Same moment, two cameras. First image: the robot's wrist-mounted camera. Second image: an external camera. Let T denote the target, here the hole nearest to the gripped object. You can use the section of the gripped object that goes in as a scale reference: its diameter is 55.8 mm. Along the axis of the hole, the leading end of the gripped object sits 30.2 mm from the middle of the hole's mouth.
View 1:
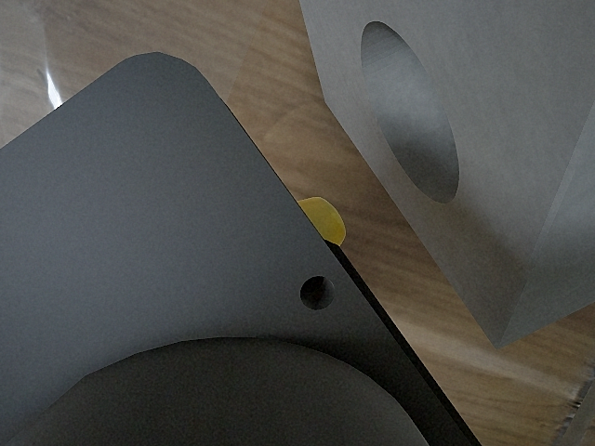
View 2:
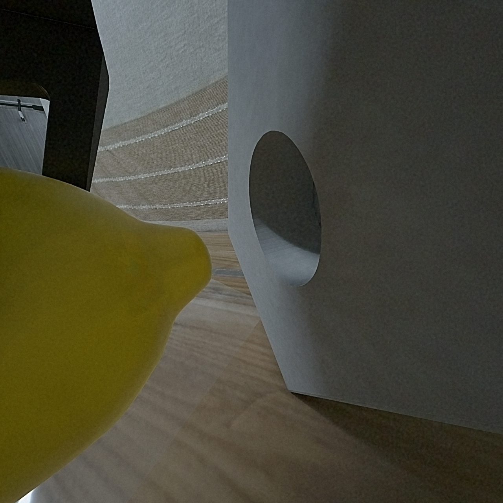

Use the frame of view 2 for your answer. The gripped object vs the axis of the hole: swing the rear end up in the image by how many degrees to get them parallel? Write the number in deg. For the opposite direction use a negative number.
4
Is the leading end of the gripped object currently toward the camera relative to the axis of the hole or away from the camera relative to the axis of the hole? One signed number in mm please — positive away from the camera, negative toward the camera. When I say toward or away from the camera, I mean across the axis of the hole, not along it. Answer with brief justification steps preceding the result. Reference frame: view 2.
View 2: leading end at (208, 253), hole at (274, 215)
View 1: leading end at (337, 211), hole at (404, 117)
Let g be the gap along the axis, d the offset away from view 2's camera, and s the offset downward in view 2
s ≈ 7.3 mm
In view 2 it looks 20.3 mm out along the axis: 0.91 g + 0.41 d - 0.02 s = 20.3
In view 1 it looks 17.9 mm across the axis (down is positive): -1.0 d + 0.09 s = 17.9
Solving: g = 30.2 mm, d = -17.2 mm
Answer: -17.2
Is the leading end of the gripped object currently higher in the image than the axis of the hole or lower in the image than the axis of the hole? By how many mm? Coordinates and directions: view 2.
lower, 7.3 mm
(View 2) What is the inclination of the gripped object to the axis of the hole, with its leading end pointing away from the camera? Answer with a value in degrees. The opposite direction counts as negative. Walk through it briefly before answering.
If it were straight, the gripped object would be seen about 87° from end-on
It's seen about 77° from end-on
Its rear end leans 87 - 77 = 10° toward the camera, so its leading end points away from the camera
Answer: 10
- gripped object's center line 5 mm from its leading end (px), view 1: (325, 220)
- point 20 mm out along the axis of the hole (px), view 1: (345, 146)
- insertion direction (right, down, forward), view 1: [0.90, -0.44, 0.01]
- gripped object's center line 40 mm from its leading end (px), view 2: (18, 318)
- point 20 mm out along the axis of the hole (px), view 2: (226, 226)
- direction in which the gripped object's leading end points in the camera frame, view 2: [0.85, -0.32, 0.42]
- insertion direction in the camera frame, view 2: [0.93, -0.25, 0.27]
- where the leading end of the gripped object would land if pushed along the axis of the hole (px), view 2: (300, 230)
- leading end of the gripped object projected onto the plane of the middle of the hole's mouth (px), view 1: (421, 171)
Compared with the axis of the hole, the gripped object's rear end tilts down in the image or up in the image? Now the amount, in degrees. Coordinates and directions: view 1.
down, 10 degrees
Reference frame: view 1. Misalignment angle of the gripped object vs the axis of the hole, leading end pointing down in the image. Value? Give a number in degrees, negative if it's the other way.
-10
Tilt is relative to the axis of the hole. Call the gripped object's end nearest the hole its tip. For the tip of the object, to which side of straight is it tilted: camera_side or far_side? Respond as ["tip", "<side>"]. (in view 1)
["tip", "camera_side"]
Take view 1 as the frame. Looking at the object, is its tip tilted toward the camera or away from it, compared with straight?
toward
